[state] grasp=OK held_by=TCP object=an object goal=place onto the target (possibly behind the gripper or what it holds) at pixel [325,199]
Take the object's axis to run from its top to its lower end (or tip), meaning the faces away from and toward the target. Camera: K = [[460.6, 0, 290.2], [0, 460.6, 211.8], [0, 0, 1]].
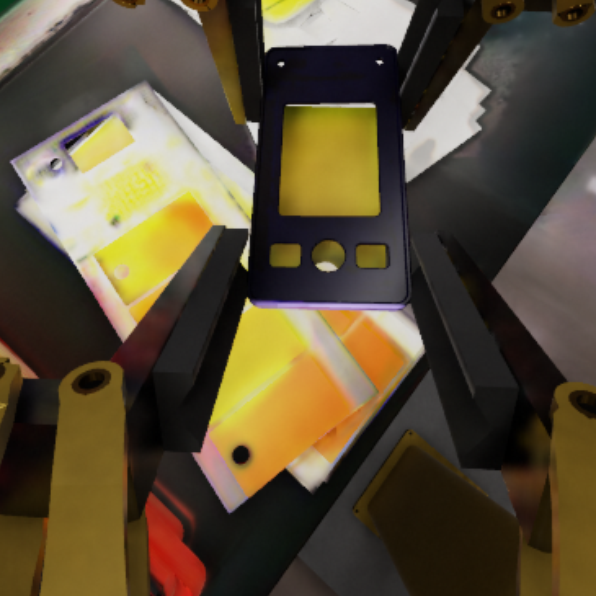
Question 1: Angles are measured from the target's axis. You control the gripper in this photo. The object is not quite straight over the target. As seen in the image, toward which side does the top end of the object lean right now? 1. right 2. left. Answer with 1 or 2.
2
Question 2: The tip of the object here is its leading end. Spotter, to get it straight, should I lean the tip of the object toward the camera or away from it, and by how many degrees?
Away from the camera, 4°
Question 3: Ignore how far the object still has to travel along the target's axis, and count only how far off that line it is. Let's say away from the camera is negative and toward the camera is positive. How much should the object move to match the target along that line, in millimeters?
+7.9 mm
